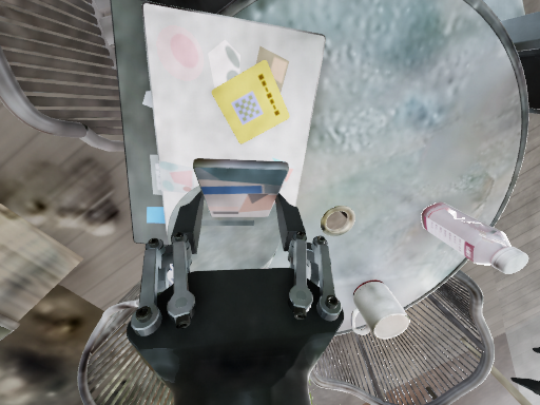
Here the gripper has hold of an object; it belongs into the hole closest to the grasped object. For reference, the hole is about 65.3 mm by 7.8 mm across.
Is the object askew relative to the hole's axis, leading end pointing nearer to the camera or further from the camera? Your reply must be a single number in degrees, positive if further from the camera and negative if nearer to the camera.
10
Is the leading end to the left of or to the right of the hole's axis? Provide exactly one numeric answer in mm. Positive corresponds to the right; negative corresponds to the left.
15.0
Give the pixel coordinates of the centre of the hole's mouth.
(227, 222)
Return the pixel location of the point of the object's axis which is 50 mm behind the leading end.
(240, 197)
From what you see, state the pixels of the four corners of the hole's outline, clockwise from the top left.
(199, 219), (254, 220), (254, 225), (199, 225)
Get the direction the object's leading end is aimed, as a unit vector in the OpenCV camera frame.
[-0.15, 0.36, 0.92]
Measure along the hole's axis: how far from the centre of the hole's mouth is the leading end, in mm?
Unclear from this far: about 4 to 31 mm. A closer look would help.
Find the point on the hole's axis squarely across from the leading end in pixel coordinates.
(226, 213)
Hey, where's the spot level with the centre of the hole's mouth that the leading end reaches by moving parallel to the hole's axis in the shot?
(239, 223)
